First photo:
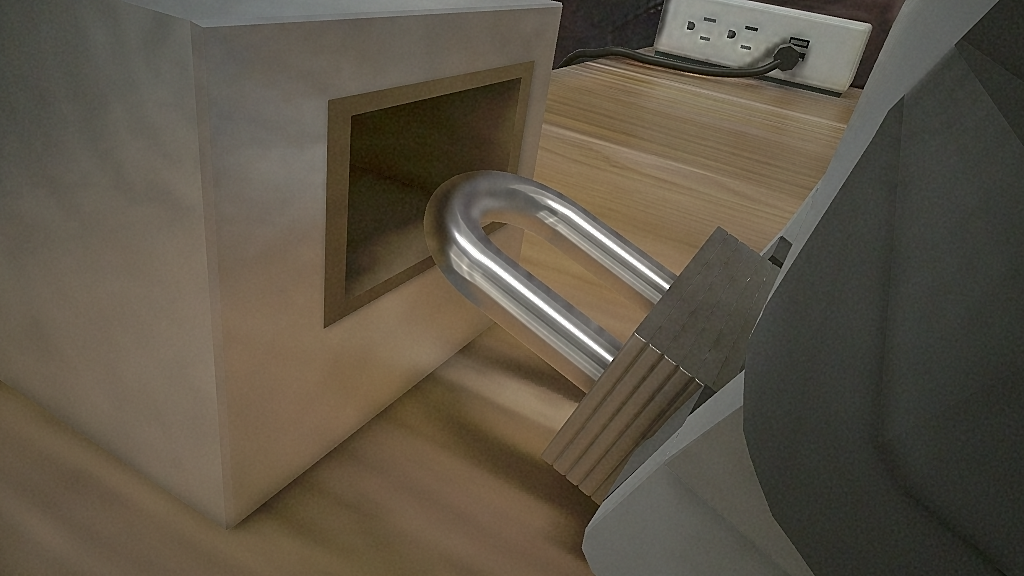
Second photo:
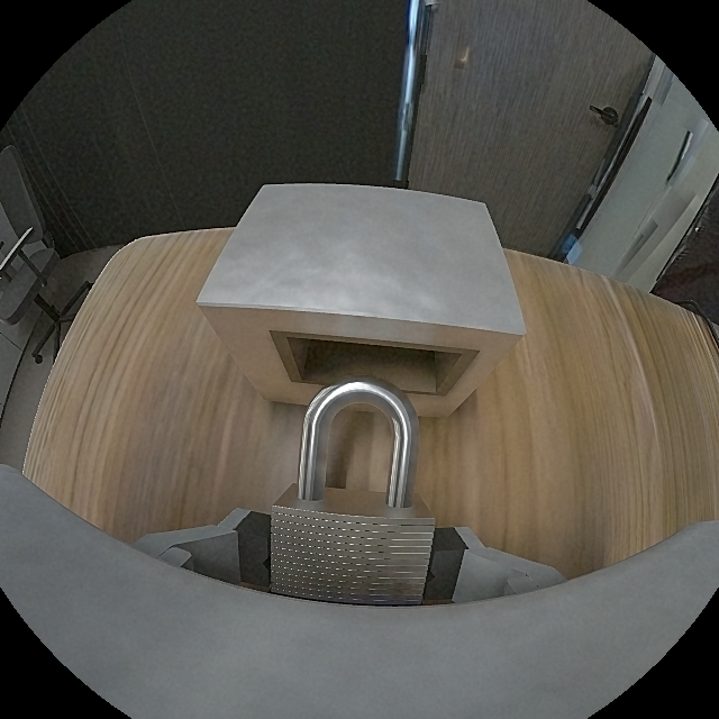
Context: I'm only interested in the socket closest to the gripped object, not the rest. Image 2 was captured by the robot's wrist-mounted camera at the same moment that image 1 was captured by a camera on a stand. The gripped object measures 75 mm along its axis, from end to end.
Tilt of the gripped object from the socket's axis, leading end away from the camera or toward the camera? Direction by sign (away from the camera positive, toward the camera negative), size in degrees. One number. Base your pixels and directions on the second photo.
-19
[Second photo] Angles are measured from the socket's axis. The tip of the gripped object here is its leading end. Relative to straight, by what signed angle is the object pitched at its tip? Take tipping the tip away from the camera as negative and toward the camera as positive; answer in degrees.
+19°
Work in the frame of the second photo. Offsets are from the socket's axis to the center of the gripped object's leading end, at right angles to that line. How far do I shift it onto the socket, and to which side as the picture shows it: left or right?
1.6 mm to the right
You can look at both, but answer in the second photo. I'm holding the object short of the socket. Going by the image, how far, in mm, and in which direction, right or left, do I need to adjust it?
1.6 mm, right
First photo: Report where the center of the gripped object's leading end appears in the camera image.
(446, 185)
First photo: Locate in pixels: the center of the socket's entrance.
(442, 177)
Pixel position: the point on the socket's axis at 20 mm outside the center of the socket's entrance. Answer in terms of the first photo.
(556, 216)
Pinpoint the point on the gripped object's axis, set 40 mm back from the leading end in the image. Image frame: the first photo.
(658, 345)
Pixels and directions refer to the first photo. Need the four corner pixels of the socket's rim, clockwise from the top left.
(351, 115), (521, 76), (500, 217), (344, 302)
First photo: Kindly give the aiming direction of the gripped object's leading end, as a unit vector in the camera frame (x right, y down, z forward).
[-0.78, -0.60, 0.19]
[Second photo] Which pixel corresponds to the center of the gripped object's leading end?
(365, 374)
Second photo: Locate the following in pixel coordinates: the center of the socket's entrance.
(371, 368)
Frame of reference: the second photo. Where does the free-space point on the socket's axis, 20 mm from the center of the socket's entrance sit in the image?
(365, 438)
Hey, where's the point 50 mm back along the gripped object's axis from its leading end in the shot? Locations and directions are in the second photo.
(350, 542)
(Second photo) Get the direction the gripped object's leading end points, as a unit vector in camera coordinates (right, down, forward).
[0.08, -0.98, 0.16]
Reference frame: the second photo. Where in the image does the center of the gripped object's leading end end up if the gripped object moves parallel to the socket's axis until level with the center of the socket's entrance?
(365, 368)
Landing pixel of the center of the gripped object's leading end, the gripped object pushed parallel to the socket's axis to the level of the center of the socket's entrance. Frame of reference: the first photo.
(436, 182)
